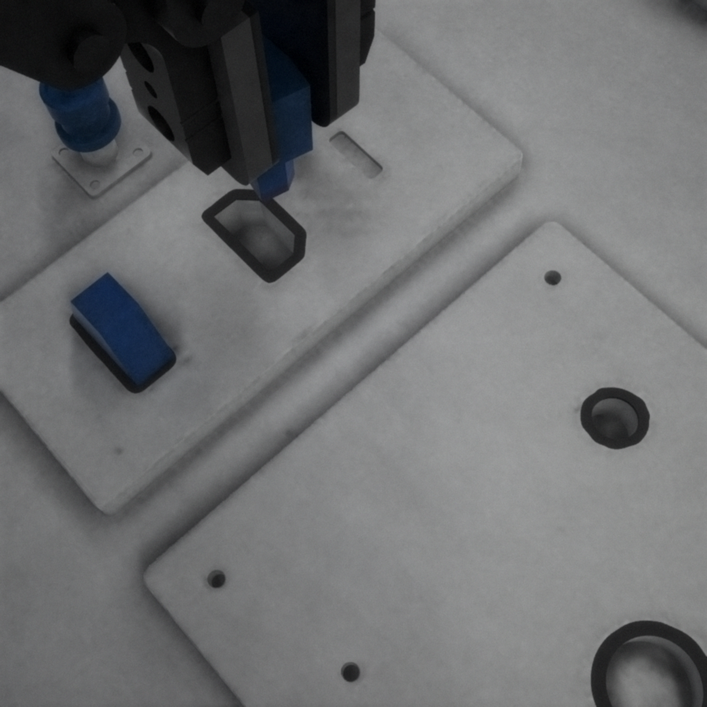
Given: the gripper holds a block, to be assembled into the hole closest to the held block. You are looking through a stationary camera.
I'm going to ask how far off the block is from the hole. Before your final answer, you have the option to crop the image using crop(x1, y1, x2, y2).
crop(180, 80, 440, 340)
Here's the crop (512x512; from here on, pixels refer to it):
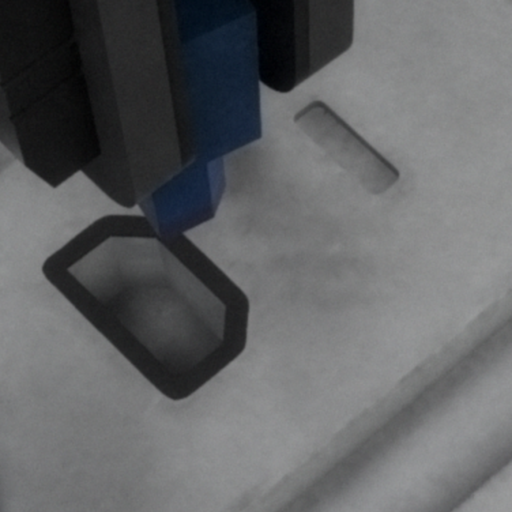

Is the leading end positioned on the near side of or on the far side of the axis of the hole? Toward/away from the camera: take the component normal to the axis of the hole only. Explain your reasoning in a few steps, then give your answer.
Leading end at [156, 159], hole at [155, 295]
Gap along the axis ≈ 27.5 mm
Pushed straight in, it lands at [192, 303]
Its miss has a component of 16.6 px to the near side
Scale that way ≈ 7.99 px/mm
Offset = 16.6 / 7.99 = 2.1 mm
=> near side

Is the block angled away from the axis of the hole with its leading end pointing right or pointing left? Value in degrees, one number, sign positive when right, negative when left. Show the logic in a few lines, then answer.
Leading end at [156, 159]
10 mm back along its center line: [146, 92]
If it were straight, that would be at [141, 97]
The difference has a component of 6.1 px right
At about 10.97 px/mm, that's 6.1 / 10.97 = 0.6 mm
Its back end leans asin(0.6 / 10) = 3° that way, so its leading end points left
=> -3

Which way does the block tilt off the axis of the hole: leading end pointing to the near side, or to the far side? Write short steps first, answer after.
Leading end at [156, 159]
10 mm back along its center line: [146, 92]
If it were straight, that would be at [141, 97]
The difference has a component of 3.5 px to the far side
At about 9.06 px/mm, that's 3.5 / 9.06 = 0.4 mm
Its back end leans asin(0.4 / 10) = 2° that way, so its leading end points to the near side
=> near side

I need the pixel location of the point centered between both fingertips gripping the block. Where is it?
[158, 14]

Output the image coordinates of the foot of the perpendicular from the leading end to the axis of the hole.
[115, 151]
